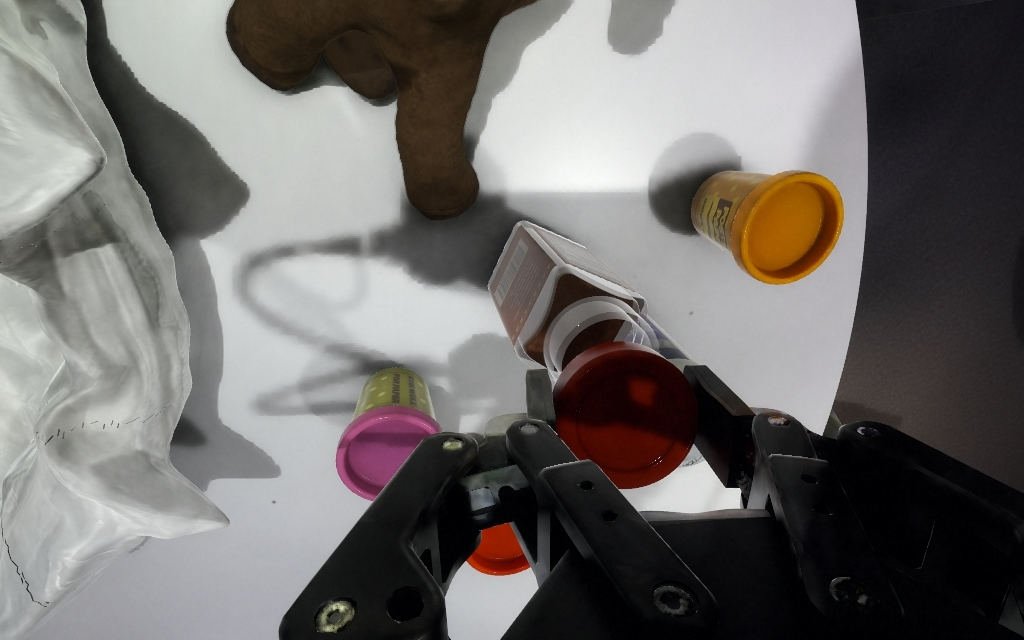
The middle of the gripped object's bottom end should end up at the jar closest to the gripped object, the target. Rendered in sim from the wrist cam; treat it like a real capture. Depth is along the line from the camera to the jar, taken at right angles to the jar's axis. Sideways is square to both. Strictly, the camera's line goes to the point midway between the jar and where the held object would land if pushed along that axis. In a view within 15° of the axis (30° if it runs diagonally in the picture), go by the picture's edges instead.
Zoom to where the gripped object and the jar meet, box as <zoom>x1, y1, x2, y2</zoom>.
<zoom>480, 240, 740, 500</zoom>
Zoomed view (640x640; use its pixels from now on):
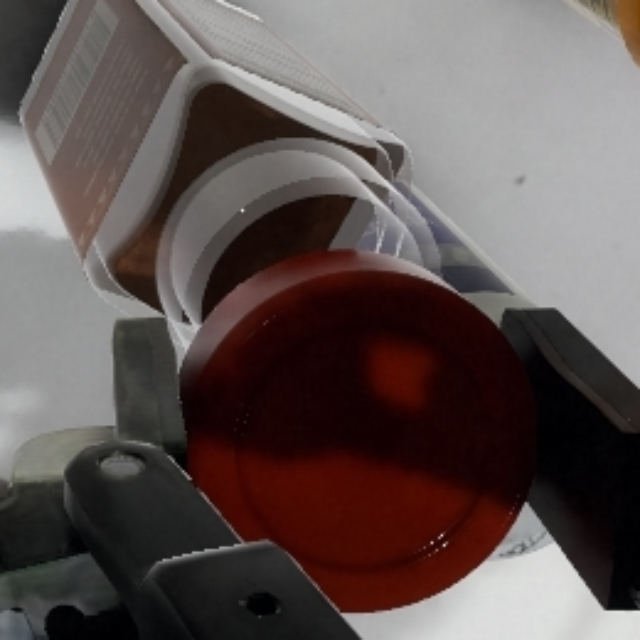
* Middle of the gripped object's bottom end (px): (338, 412)
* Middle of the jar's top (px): (314, 303)
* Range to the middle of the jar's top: 18.0 cm
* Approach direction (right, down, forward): [-0.19, -0.40, 0.90]
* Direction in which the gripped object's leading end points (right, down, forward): [-0.01, -0.14, 0.99]
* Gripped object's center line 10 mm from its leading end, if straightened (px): (368, 457)
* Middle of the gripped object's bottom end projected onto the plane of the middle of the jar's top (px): (301, 357)

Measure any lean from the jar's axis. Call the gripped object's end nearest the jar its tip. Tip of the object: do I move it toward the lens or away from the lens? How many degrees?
Toward the lens, 19°

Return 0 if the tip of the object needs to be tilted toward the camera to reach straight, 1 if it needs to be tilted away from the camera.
0

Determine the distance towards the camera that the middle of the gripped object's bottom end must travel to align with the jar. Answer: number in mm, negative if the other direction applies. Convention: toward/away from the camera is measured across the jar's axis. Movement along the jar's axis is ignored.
6
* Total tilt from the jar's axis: 19°
